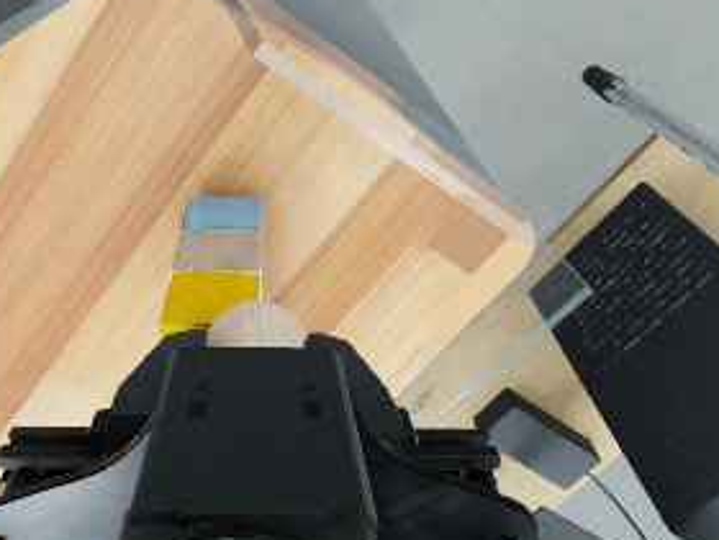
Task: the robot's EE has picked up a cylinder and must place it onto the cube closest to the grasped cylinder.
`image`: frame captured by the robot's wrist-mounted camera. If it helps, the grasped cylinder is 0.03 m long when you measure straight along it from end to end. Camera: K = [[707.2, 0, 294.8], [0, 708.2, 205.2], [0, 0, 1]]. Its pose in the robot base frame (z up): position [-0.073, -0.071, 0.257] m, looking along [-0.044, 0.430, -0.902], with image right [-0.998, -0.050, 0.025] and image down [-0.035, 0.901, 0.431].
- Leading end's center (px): (256, 347)
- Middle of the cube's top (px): (208, 363)
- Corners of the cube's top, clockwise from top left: (158, 322), (257, 325), (254, 402), (161, 400)
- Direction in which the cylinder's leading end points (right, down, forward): [-0.05, -0.25, 0.97]
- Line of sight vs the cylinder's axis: 26 degrees
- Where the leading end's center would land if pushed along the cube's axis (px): (257, 334)
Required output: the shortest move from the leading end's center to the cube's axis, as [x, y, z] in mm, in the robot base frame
[14.1, 11.0, 0.0]
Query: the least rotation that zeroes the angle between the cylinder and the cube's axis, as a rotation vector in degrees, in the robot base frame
[-11, 1, 0]
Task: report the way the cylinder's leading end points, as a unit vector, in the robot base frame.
[0.01, 0.19, -0.98]
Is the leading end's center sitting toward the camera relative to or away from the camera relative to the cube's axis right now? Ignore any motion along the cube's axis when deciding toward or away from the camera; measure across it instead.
Toward
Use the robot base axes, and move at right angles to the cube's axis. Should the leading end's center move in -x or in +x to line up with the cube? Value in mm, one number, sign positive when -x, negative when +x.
-14
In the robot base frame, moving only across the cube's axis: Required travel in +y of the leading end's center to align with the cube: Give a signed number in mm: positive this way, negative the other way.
11
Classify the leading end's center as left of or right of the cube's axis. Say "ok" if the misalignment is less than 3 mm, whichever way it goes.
Right
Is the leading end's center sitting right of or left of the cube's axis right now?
Right
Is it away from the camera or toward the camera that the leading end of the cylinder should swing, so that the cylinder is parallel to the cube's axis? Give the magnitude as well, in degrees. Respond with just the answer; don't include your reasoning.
11 degrees toward
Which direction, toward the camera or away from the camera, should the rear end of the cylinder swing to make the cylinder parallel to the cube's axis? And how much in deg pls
11 degrees away
